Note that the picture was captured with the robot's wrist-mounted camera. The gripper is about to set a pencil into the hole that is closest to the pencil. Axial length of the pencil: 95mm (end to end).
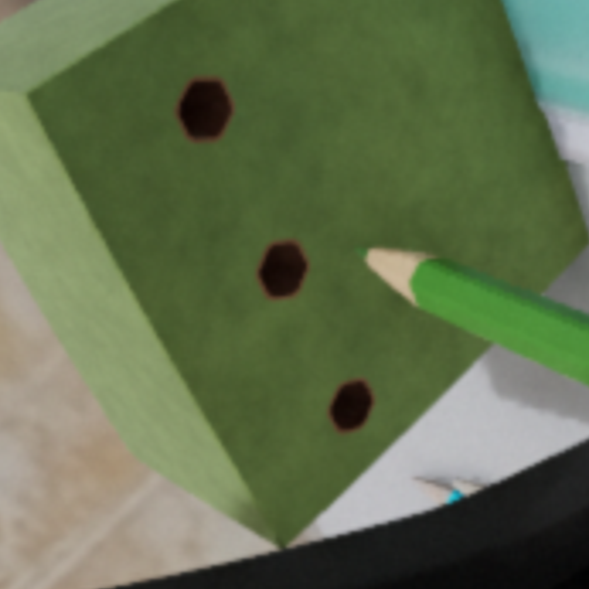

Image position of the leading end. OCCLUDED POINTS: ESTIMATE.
(356, 248)
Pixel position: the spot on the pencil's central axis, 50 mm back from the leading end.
(578, 344)
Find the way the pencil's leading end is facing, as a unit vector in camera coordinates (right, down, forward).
[-0.54, -0.09, 0.84]
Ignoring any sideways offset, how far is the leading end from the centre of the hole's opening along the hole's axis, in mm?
8 mm
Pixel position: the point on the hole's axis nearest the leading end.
(315, 279)
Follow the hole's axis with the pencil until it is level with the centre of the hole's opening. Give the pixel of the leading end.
(323, 240)
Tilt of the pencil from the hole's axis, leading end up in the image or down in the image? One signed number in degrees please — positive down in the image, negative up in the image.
-6
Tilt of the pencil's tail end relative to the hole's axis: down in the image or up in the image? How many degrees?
Down, 6°
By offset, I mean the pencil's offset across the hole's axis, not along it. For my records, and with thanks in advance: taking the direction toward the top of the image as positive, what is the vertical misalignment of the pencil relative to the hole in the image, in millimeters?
+6 mm
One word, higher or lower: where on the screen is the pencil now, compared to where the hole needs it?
higher
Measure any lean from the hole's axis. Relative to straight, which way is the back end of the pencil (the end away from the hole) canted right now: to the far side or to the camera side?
Camera side
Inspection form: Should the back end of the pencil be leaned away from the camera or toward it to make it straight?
The back end should be leaned 7° away from the camera.
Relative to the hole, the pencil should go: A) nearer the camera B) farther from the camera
A
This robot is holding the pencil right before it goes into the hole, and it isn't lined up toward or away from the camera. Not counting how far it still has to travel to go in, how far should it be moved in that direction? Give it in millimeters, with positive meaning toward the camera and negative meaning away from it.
+6 mm
